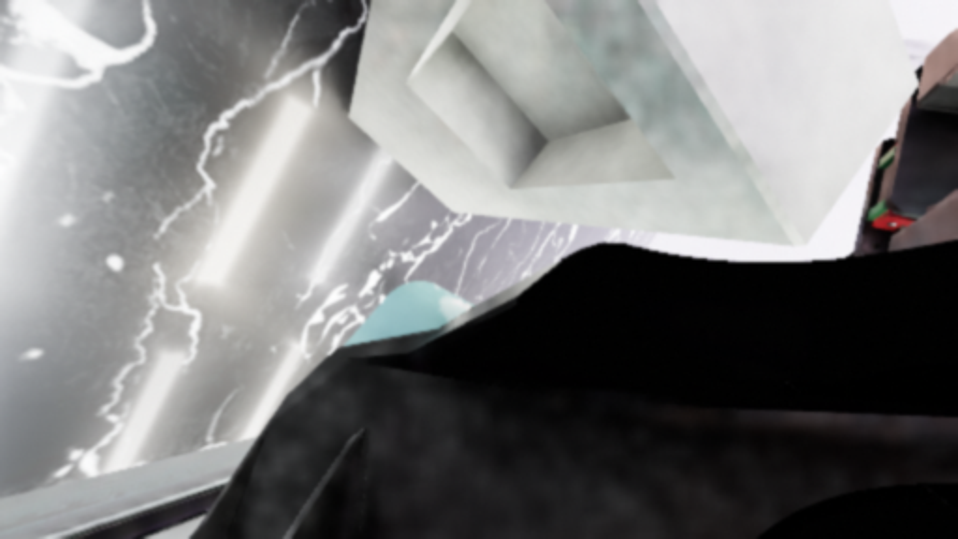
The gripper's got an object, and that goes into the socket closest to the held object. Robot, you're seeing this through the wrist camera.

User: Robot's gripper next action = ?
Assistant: Tilt the object's back end 4.8° away from the camera, pivoting on its leading end. Move the object 20 mm left and 15 mm toward the camera. Then push it straight in.
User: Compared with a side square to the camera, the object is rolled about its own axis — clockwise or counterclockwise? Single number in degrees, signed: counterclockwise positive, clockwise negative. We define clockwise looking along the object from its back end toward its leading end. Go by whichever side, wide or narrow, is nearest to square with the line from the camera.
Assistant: -31.7
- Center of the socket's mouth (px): (506,118)
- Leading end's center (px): (501,328)
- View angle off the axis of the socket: 65.8°
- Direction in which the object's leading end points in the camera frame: [0.63, -0.75, 0.18]
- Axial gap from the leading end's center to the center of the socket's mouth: 24 mm
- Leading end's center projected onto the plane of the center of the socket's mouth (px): (581,225)
